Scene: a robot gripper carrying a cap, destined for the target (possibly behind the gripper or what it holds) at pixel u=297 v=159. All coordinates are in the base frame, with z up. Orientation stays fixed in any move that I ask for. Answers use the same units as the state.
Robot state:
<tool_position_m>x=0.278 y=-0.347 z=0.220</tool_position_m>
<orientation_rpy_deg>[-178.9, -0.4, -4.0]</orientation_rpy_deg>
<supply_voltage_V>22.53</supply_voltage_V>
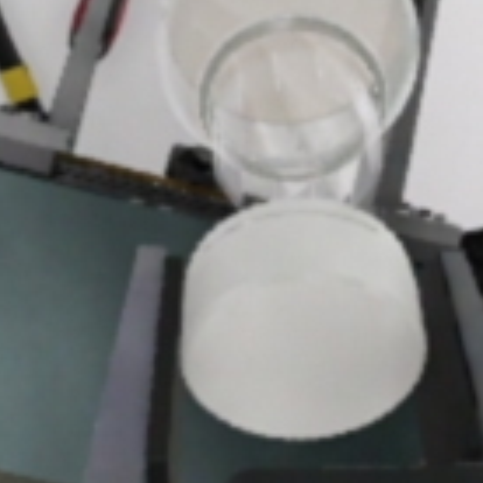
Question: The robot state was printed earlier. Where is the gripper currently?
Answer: x=0.278 y=-0.347 z=0.220

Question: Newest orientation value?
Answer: [-178.9, -0.4, -4.0]

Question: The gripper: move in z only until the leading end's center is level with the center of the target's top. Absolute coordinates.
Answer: x=0.278 y=-0.347 z=0.189
